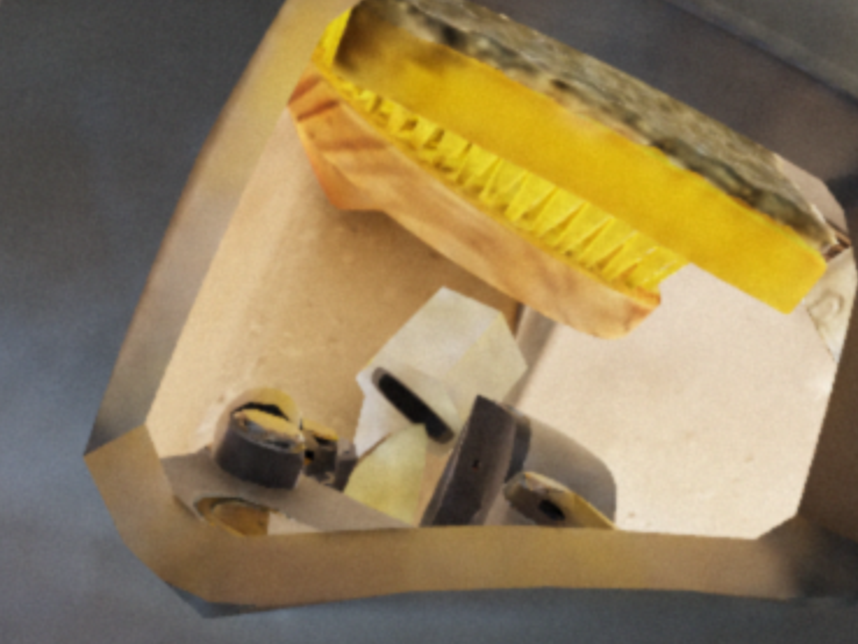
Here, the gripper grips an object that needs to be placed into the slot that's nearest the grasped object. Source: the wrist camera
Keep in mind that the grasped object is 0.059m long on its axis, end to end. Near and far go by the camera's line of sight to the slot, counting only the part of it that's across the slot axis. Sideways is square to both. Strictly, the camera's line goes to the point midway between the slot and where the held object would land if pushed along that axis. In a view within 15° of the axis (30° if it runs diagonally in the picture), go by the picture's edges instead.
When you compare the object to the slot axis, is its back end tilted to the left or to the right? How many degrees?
Right, 11 degrees

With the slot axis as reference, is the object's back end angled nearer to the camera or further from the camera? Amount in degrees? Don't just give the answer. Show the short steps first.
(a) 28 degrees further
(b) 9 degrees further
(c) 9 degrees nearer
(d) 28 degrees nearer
Leading end at (421, 423)
10 mm back along its center line: (399, 462)
If it were straight, that would be at (394, 454)
The difference has a component of 3.9 px further from the camera
At about 2.37 px/mm, that's 3.9 / 2.37 = 1.6 mm
Its back end leans asin(1.6 / 10) = 9° that way, so its leading end points nearer to the camera
Answer: b
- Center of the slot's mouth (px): (411, 406)
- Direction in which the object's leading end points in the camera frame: [0.46, -0.83, 0.32]
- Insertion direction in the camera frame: [0.56, -0.67, 0.49]
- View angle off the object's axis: 69 degrees

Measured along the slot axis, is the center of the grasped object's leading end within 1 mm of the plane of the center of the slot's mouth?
Yes
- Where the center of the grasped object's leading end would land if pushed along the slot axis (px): (422, 422)
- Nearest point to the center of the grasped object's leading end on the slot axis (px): (410, 408)
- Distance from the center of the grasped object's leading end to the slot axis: 4.2 mm
